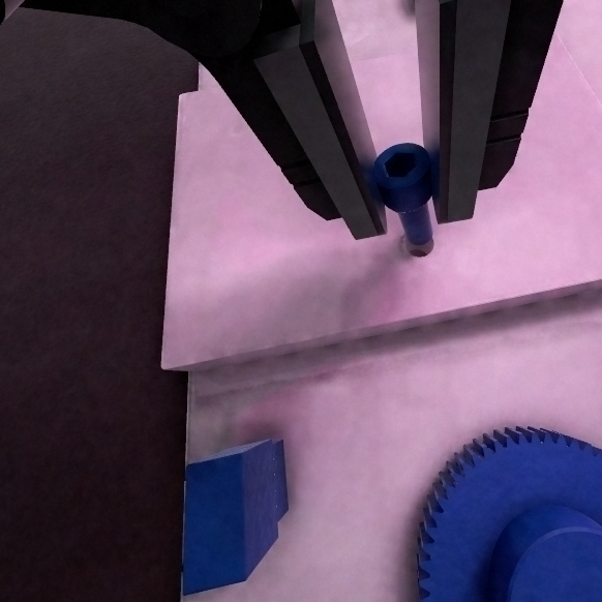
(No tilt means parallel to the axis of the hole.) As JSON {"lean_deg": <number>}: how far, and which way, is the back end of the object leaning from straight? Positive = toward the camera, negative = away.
{"lean_deg": -2}
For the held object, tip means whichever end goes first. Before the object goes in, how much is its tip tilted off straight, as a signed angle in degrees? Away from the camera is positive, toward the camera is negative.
-2°
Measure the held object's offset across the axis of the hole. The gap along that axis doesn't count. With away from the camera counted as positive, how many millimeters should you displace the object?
-1.7 mm
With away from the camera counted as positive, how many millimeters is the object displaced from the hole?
1.7 mm
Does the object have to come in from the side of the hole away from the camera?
Yes
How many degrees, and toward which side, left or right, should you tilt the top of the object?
13 degrees, right
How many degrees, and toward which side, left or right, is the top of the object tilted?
13 degrees, left
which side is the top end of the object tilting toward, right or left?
left
